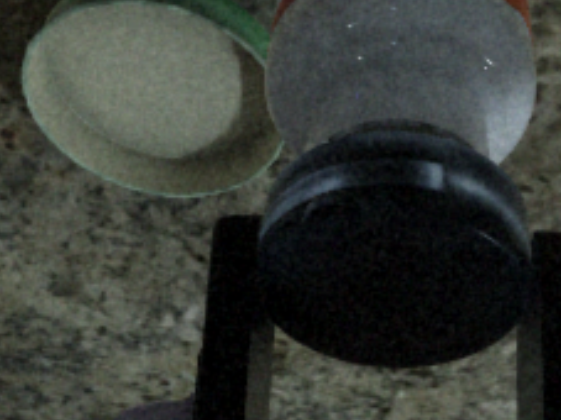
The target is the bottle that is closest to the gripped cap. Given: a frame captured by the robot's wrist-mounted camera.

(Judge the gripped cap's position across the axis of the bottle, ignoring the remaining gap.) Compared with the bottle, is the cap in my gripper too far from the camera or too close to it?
It's too close to the camera.
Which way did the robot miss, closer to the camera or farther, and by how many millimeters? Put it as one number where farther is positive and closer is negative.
-6.6 mm
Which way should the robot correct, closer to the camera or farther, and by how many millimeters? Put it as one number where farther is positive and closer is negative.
+6.6 mm
